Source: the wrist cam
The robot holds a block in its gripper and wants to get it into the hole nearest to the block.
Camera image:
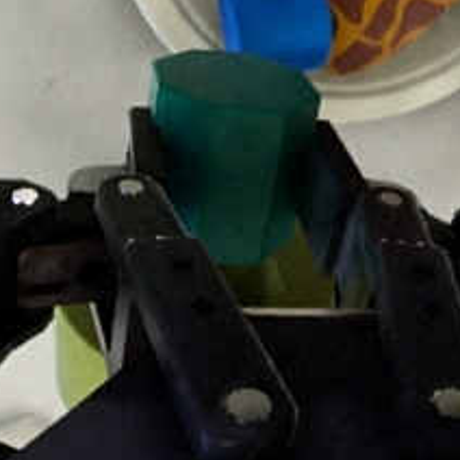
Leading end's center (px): (213, 223)
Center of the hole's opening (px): (205, 271)
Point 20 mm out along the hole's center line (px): (213, 212)
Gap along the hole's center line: 18 mm
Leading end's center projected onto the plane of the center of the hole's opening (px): (205, 276)
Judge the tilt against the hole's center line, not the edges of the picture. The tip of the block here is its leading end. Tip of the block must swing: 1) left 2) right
2
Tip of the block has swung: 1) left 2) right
1
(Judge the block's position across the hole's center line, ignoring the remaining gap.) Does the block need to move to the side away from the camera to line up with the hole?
Yes
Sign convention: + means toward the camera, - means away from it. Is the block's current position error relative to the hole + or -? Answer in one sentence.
The error is +.
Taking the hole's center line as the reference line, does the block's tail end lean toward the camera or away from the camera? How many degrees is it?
5 degrees away
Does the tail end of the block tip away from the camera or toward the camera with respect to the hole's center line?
Away
